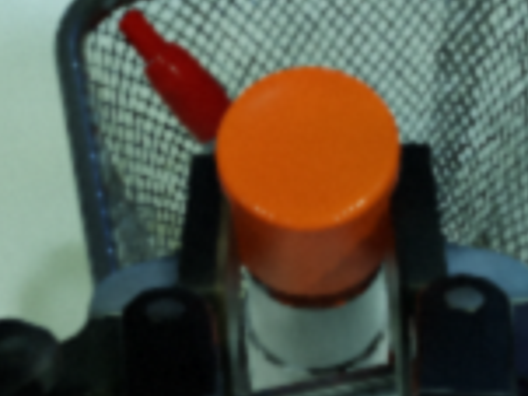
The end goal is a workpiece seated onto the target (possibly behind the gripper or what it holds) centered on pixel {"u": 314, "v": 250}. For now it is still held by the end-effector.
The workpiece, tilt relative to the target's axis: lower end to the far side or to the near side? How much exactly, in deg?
far side, 10.1 degrees

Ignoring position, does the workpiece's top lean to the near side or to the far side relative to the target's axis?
near side

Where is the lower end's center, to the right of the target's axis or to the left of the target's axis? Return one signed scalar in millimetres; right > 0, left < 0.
-0.2
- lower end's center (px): (311,218)
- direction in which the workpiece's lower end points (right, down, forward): [0.09, 0.38, 0.92]
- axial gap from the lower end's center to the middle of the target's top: 9.9 mm
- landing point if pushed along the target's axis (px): (313,252)
